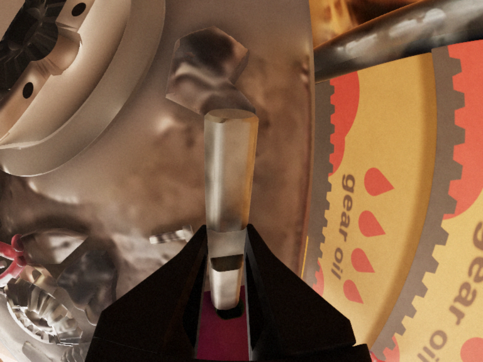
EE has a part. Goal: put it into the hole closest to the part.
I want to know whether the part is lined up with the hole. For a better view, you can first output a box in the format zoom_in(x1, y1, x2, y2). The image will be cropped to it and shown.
zoom_in(160, 230, 280, 350)
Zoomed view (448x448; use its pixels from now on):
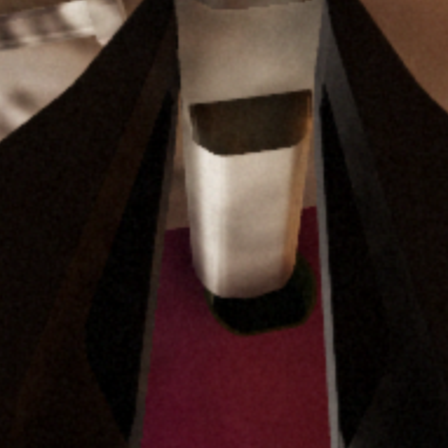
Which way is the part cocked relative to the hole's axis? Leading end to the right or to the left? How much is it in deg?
Right, 1°
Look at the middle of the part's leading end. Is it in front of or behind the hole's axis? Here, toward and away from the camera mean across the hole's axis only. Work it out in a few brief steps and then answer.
Leading end at (243, 261), hole at (261, 288)
Gap along the axis ≈ 3.5 mm
Pushed straight in, it lands at (243, 265)
Its miss has a component of 21.5 px away from the viewer
Scale that way ≈ 4.59 px/mm
Offset = 21.5 / 4.59 = 4.7 mm
Final answer: Behind
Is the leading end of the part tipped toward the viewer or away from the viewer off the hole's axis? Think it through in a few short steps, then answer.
Leading end at (243, 261)
50 mm back along its center line: (246, 108)
If it were straight, that would be at (246, 165)
The difference has a component of 58.9 px away from the viewer
At about 5.97 px/mm, that's 58.9 / 5.97 = 9.9 mm
Its back end leans asin(9.9 / 50) = 11° that way, so its leading end points toward the viewer
Final answer: Toward
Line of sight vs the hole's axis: 15°
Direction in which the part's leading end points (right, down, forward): [-0.07, 0.86, 0.51]
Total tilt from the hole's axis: 11°
